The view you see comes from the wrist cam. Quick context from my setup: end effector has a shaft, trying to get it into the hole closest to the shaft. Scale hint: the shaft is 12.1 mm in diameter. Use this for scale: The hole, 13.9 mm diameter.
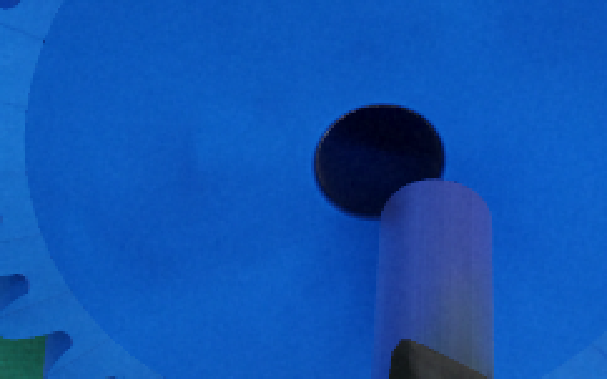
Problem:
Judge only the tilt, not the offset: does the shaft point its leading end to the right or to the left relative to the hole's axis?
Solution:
Right

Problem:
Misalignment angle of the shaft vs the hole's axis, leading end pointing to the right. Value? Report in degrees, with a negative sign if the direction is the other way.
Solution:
10

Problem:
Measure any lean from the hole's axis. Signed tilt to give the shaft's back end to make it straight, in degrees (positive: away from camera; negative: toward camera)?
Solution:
-5°

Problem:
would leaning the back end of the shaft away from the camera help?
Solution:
no

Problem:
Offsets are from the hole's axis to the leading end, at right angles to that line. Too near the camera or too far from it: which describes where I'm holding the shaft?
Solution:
Too far from it.

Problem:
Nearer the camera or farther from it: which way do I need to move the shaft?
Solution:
Nearer the camera.

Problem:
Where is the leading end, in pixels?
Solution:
(436,220)

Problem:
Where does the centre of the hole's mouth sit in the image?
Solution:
(379,163)

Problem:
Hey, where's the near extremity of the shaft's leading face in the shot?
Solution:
(425,177)

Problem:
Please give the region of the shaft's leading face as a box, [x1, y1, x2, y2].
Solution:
[381, 177, 491, 262]

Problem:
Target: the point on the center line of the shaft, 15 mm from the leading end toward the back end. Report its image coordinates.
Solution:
(434,314)

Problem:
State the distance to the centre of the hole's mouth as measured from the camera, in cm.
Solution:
17.9 cm

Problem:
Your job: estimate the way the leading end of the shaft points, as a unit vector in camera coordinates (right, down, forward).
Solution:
[-0.01, -0.69, 0.72]

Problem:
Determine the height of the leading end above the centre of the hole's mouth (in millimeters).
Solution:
9 mm

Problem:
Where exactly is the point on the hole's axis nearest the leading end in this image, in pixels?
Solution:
(389,207)

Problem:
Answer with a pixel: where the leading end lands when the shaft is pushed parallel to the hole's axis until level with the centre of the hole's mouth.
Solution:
(424,176)
